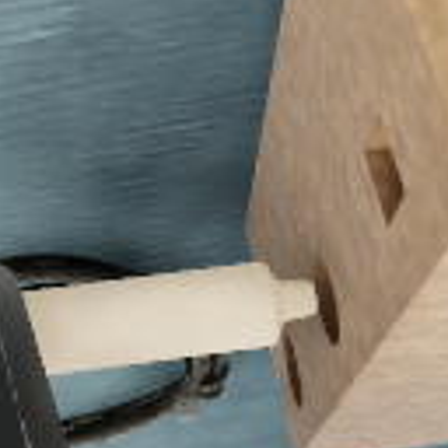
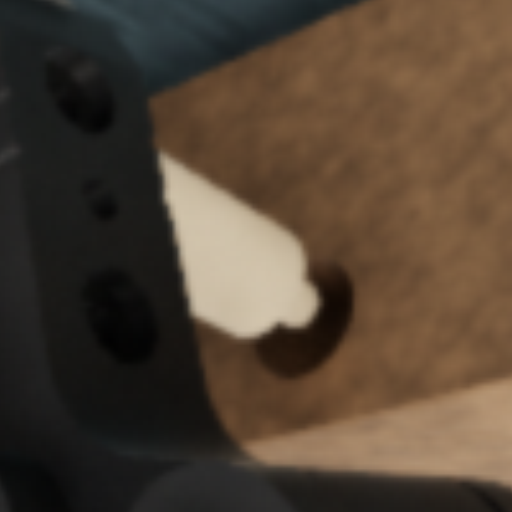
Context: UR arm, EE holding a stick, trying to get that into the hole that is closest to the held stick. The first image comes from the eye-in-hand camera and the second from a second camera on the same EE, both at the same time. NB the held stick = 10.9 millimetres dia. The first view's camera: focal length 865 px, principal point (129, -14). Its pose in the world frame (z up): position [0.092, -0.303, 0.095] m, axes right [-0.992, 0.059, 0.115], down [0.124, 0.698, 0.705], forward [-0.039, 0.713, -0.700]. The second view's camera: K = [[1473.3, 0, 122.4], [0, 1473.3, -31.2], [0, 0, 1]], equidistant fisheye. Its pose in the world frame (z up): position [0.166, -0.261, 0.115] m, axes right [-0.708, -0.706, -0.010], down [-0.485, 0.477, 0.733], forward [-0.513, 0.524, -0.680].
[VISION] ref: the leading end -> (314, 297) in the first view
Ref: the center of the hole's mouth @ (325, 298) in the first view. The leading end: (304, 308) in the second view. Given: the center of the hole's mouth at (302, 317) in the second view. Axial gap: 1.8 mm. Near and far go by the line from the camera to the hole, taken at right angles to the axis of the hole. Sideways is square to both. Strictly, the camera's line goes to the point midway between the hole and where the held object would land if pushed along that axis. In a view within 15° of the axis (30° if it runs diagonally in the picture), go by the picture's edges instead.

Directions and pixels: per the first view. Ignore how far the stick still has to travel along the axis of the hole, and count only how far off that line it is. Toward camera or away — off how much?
1.6 mm toward the camera.
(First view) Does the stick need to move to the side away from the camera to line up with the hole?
Yes
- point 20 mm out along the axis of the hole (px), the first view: (185, 317)
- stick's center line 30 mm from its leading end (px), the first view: (100, 324)
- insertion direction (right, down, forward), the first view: [0.99, -0.12, 0.04]
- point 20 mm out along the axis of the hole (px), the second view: (160, 240)
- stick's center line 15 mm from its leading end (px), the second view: (200, 248)
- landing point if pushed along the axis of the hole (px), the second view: (316, 314)
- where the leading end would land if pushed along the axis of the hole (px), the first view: (327, 295)
